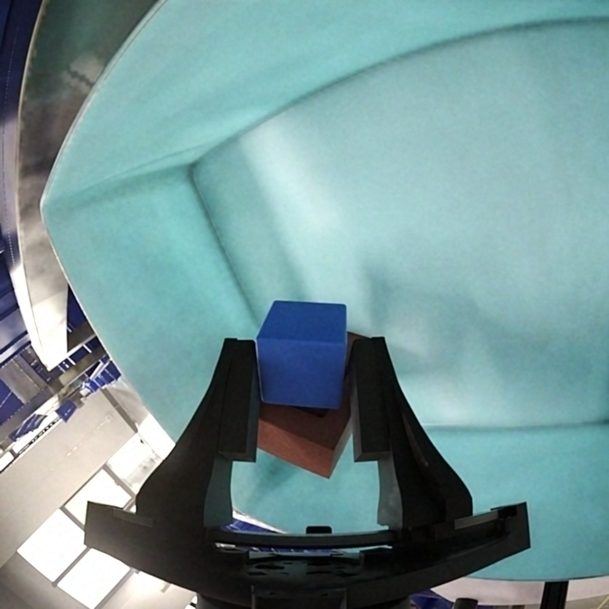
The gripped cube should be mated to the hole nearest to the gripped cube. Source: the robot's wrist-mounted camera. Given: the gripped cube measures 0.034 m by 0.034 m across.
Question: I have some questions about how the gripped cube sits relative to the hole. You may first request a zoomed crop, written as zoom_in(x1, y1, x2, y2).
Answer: zoom_in(190, 310, 410, 530)
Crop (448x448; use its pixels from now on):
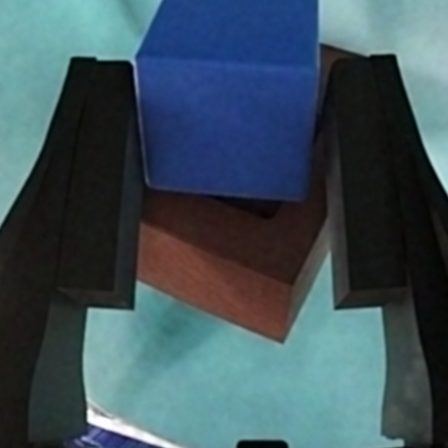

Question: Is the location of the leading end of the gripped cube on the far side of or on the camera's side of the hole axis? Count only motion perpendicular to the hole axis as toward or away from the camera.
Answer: Camera's side

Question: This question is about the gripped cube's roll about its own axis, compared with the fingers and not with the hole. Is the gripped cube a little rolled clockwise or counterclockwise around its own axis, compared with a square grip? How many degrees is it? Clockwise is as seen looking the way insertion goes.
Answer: Clockwise, 6 degrees

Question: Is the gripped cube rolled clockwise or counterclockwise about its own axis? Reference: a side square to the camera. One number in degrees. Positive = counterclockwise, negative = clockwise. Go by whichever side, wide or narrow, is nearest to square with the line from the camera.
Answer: -7

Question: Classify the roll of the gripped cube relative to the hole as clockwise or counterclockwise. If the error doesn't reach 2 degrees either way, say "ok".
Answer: Counterclockwise

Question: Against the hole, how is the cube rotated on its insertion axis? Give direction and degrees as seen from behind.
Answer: Anticlockwise 19°

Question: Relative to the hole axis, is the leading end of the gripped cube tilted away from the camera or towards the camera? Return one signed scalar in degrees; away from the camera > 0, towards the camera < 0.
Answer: -7
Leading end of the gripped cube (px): (234, 146)
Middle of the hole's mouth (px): (233, 141)
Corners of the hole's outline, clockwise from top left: (203, 76), (328, 116), (271, 221), (131, 164)
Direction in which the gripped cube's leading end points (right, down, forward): [0.00, 0.90, 0.44]
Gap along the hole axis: 9.4 mm
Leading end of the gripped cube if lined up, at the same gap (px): (233, 115)
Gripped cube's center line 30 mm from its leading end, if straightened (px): (235, 44)
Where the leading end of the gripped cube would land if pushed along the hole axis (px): (234, 172)
